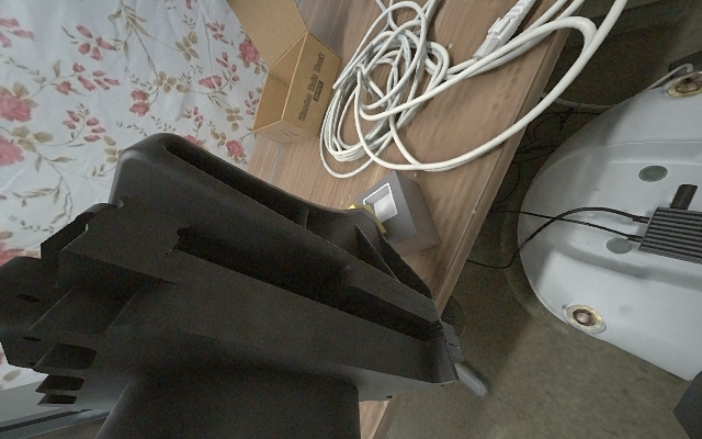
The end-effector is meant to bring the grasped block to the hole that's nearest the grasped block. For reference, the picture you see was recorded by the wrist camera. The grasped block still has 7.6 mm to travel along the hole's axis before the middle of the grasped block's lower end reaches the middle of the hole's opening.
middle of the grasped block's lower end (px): (366, 227)
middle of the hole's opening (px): (378, 206)
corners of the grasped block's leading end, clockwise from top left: (347, 222), (369, 204), (387, 231), (363, 248)
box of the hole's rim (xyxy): [364, 184, 396, 227]
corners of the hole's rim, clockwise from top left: (364, 200), (387, 184), (396, 213), (370, 227)
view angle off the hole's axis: 44 deg
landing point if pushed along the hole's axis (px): (372, 228)
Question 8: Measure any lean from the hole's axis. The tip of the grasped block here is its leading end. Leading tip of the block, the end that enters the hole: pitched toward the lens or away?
Away
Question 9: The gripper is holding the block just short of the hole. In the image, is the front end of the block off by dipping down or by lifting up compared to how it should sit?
up
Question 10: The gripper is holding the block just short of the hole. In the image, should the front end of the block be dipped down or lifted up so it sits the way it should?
down
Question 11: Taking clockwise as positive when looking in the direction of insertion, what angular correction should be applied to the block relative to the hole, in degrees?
9°
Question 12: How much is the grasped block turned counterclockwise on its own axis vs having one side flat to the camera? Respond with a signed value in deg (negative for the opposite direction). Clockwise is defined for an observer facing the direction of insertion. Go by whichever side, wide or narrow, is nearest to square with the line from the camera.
27
